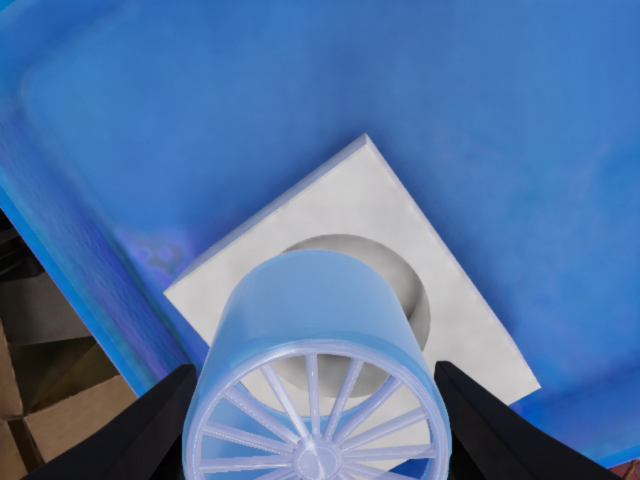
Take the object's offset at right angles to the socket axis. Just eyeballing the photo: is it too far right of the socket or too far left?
It's too far left.

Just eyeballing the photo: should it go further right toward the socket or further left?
It should go further right.

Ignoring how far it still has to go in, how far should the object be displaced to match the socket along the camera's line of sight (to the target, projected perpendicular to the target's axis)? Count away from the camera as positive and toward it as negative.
+3.1 mm

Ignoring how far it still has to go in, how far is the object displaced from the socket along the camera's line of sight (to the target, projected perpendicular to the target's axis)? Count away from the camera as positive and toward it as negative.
-3.1 mm

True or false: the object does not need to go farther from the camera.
False

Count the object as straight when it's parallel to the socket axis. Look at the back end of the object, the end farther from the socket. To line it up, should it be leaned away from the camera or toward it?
Away

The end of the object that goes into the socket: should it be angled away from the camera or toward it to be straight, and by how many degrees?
Toward the camera, 3°

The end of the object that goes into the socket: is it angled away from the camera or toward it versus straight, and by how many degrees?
Away from the camera, 3°

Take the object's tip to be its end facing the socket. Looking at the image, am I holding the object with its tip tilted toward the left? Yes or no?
Yes

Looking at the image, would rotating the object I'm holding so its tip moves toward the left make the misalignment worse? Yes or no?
Yes

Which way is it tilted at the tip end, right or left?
left
